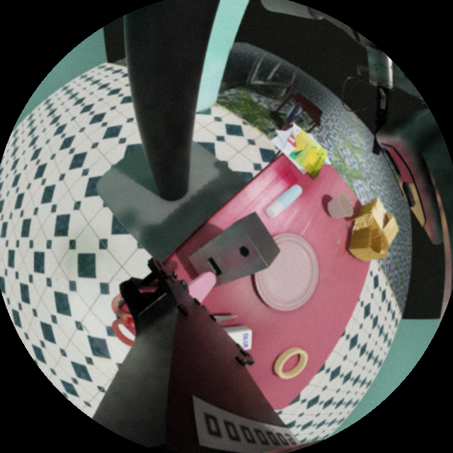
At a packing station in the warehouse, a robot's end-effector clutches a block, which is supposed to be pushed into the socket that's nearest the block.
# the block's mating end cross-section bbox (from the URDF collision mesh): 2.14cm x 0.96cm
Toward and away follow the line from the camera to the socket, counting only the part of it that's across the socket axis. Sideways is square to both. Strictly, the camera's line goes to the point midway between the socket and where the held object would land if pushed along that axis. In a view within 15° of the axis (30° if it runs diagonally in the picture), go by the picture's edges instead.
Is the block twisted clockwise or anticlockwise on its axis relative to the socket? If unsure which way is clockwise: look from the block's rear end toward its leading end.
Clockwise

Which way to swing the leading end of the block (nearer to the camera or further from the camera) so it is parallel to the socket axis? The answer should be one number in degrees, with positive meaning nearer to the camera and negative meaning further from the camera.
1

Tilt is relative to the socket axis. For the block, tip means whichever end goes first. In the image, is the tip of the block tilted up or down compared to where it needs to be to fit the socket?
up

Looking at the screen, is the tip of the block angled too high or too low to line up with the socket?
Too high

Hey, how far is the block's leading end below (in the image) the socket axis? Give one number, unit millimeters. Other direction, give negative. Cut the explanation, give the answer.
6.3

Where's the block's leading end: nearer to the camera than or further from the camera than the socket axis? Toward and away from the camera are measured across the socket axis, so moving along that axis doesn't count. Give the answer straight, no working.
Nearer
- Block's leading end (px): [212, 275]
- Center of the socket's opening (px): [214, 266]
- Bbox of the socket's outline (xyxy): [206, 257, 222, 276]
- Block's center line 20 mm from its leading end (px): [201, 285]
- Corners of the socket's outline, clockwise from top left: [206, 260], [211, 257], [222, 273], [216, 276]
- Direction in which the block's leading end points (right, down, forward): [0.50, -0.36, 0.78]
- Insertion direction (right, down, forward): [0.57, -0.30, 0.76]
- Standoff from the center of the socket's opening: 14.6 mm
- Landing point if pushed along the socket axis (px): [219, 269]
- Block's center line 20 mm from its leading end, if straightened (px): [200, 284]
